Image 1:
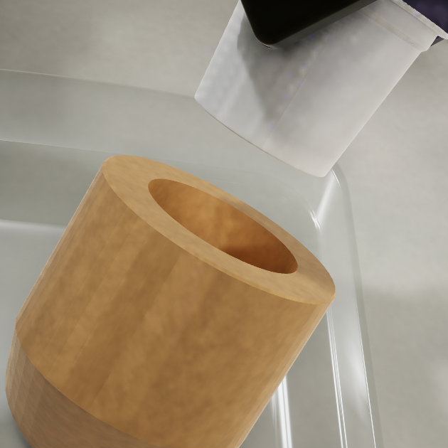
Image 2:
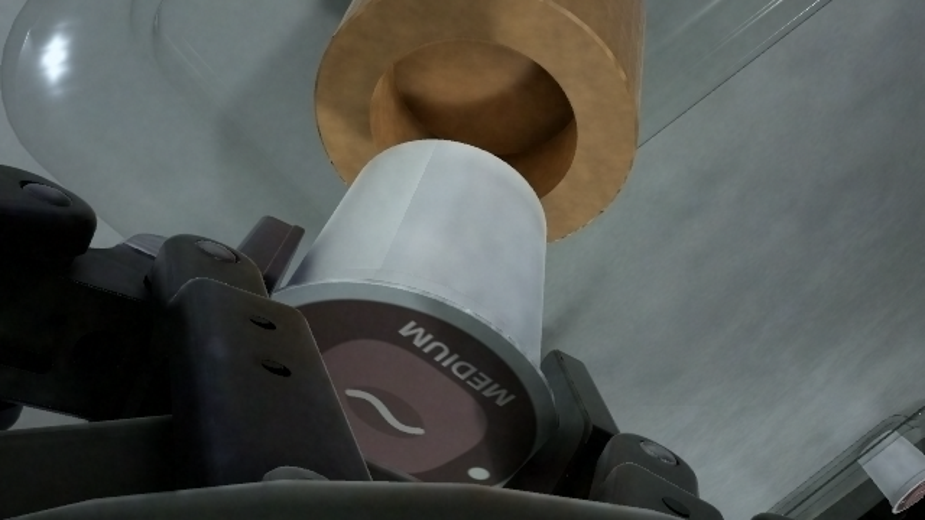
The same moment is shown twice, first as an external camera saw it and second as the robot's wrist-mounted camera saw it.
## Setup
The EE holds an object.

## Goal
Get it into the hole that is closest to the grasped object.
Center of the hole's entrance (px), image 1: x=224, y=225
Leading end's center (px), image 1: x=260, y=136
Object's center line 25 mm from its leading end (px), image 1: x=315, y=46
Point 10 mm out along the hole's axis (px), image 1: x=245, y=190
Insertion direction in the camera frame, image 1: [-0.53, 0.83, 0.19]
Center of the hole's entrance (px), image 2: x=471, y=132
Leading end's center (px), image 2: x=447, y=221
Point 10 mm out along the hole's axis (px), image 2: x=463, y=162
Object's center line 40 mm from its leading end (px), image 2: x=392, y=389
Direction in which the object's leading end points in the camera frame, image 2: [0.19, -0.66, 0.72]
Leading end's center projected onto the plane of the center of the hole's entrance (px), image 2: x=469, y=146
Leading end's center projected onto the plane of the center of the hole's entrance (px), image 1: x=212, y=217
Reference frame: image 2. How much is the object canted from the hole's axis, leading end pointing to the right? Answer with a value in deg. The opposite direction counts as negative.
1
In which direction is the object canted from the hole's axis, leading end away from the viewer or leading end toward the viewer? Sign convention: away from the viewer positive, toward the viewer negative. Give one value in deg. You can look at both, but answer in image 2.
0
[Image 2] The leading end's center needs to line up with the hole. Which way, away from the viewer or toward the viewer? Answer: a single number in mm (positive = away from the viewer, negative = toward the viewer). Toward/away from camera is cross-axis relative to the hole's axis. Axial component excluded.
-4
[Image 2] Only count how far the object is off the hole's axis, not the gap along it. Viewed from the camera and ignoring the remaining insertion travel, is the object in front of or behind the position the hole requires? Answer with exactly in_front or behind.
behind
